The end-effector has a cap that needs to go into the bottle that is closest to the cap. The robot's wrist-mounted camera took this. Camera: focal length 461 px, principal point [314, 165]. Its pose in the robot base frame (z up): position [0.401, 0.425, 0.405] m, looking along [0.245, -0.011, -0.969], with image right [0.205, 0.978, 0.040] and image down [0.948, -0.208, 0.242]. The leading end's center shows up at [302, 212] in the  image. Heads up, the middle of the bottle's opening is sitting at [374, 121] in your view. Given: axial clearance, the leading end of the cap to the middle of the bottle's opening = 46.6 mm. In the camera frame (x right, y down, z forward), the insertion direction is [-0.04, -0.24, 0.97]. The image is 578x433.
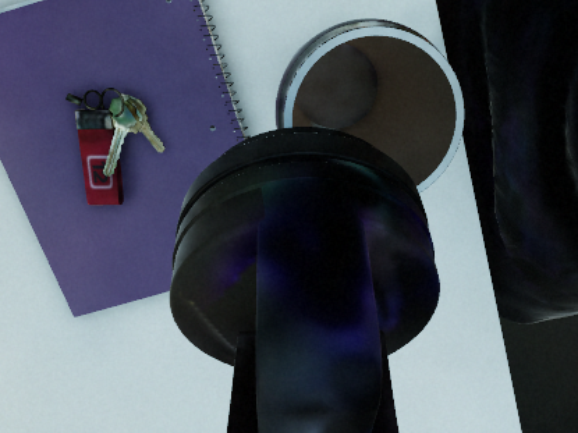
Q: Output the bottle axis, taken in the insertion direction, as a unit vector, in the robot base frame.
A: [0.00, 0.00, -1.00]
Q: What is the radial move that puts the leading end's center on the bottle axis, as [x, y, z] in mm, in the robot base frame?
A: [-16.7, 35.7, 0.0]
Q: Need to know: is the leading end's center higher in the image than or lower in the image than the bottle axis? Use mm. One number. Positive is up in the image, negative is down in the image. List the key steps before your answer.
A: Leading end at [302, 212], bottle at [374, 121]
Gap along the axis ≈ 46.6 mm
Pushed straight in, it lands at [300, 175]
Its miss has a component of 54.0 px down in the image
Scale that way ≈ 2.28 px/mm
Offset = 54.0 / 2.28 = 23.7 mm
Answer: -23.7
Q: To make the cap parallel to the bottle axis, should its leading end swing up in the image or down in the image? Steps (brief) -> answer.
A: Leading end at [302, 212]
50 mm back along its center line: [308, 353]
If it were straight, that would be at [305, 286]
The difference has a component of 78.0 px down in the image
At about 3.69 px/mm, that's 78.0 / 3.69 = 21.1 mm
Its back end leans asin(21.1 / 50) = 25° that way, so its leading end points up in the image
Answer: Down
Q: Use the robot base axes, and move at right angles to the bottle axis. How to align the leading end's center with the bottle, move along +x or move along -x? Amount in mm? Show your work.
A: Move right ≈ 31.5 mm, along [0.20, 0.98, 0.00]
Move down in the image ≈ -23.6 mm, along [0.98, -0.20, 0.00]
x: 31.5 × 0.2 + -23.6 × 0.98 = -16.8 mm
Answer: -x, 16.8 mm
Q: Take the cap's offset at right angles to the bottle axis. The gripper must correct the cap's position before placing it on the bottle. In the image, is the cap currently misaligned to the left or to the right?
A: To the left
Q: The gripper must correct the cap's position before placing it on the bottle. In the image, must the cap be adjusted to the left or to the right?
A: To the right
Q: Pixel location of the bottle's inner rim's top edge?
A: [377, 34]
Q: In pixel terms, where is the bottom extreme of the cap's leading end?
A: [301, 276]
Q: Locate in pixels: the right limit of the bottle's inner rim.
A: [456, 120]
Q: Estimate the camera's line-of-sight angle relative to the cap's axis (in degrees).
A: 45°
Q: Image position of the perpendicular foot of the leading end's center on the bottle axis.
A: [398, 142]
